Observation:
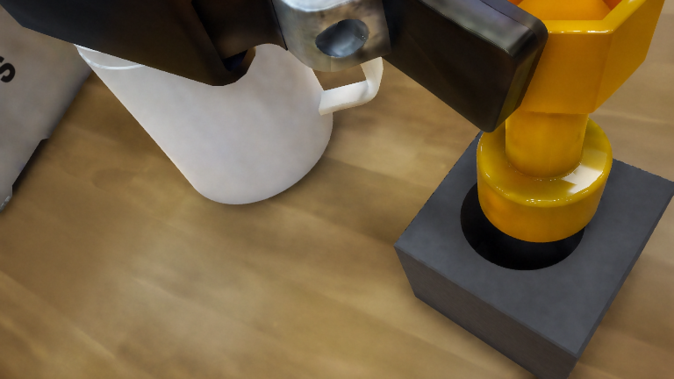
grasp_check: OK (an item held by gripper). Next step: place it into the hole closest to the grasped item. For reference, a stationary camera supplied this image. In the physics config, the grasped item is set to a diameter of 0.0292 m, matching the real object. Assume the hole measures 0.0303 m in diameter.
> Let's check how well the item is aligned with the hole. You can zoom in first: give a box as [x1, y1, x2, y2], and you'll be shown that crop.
[304, 0, 674, 370]
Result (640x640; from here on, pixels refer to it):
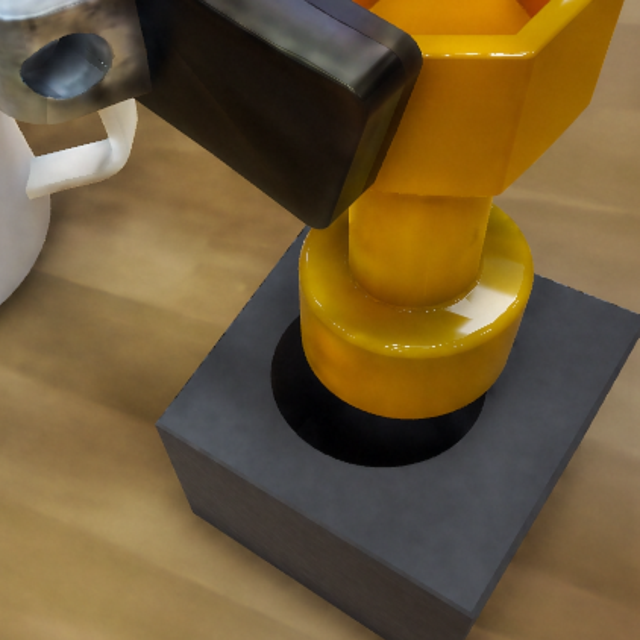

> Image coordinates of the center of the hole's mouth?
[374, 373]

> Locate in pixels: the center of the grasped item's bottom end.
[401, 335]

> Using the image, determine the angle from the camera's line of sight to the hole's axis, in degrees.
28°

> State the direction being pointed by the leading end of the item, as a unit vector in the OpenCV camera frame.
[0.27, 0.51, 0.82]

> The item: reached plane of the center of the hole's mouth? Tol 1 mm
yes

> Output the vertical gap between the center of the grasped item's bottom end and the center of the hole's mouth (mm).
0.3 mm

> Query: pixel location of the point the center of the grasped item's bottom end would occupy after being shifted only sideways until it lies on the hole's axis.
[374, 372]

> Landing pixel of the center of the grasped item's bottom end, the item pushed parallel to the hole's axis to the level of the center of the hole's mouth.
[401, 336]

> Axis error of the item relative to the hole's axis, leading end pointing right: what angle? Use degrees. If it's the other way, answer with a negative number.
0

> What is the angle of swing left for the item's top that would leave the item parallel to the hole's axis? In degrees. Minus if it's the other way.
0

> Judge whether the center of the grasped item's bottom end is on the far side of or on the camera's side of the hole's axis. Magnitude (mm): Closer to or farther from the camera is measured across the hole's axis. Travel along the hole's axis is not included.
far side, 6.8 mm
